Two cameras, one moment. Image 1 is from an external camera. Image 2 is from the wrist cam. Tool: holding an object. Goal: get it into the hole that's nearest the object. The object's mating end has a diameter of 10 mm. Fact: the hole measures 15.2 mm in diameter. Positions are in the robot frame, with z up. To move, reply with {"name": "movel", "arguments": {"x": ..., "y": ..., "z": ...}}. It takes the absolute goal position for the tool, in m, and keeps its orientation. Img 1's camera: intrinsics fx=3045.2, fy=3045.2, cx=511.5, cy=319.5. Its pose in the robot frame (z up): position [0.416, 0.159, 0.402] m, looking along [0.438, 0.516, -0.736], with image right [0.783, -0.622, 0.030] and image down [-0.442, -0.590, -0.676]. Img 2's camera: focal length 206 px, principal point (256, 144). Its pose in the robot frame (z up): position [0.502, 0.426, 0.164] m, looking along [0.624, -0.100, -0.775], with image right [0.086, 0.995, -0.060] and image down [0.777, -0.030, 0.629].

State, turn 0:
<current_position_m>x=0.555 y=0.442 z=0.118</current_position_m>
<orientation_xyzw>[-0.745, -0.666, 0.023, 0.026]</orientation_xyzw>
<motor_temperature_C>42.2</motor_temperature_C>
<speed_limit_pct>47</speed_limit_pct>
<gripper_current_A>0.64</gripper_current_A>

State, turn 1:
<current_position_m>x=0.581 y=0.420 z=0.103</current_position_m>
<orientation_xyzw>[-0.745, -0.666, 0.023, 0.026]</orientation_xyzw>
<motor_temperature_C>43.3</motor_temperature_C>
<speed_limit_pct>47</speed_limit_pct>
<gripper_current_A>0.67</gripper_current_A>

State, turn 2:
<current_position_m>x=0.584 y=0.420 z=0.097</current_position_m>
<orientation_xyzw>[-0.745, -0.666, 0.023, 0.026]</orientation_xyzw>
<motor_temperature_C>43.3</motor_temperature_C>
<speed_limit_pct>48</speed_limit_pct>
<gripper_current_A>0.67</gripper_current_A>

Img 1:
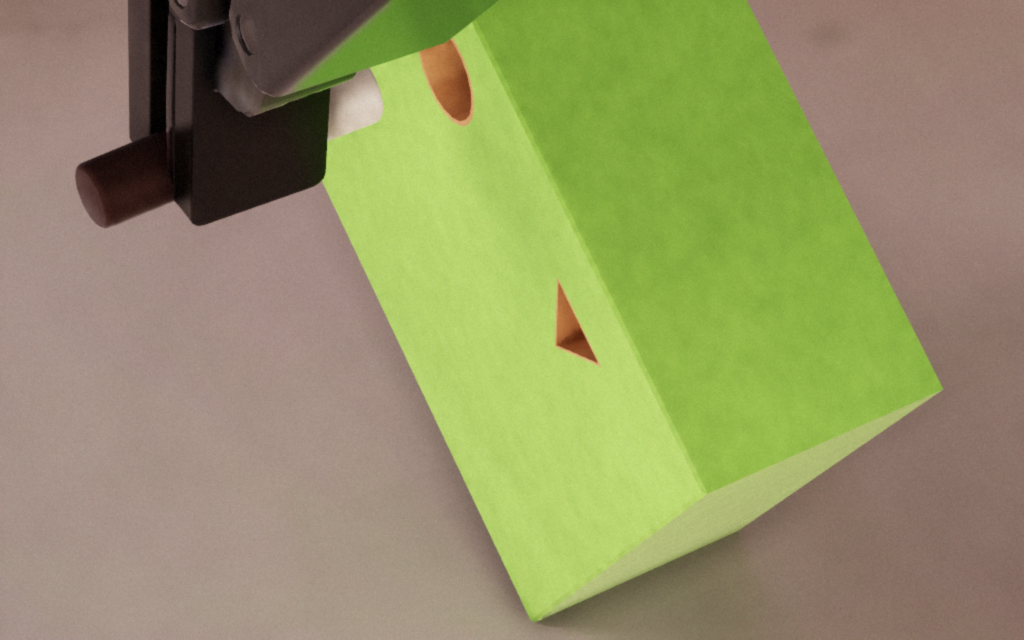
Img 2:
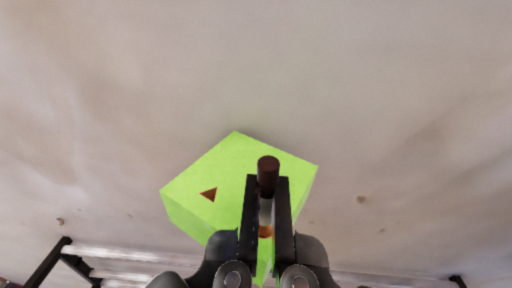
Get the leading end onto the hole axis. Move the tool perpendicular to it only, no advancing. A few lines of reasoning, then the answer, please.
Now at x=0.584 y=0.420 z=0.097
Move by x=0.000 y=0.000 z=-0.003
x: 0.584 + 0.000 = 0.584
y: 0.420 + 0.000 = 0.420
z: 0.097 - 0.003 = 0.094
Answer: {"name": "movel", "arguments": {"x": 0.584, "y": 0.420, "z": 0.094}}
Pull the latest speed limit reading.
48%
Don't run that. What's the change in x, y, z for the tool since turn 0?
x=0.029 y=-0.022 z=-0.021
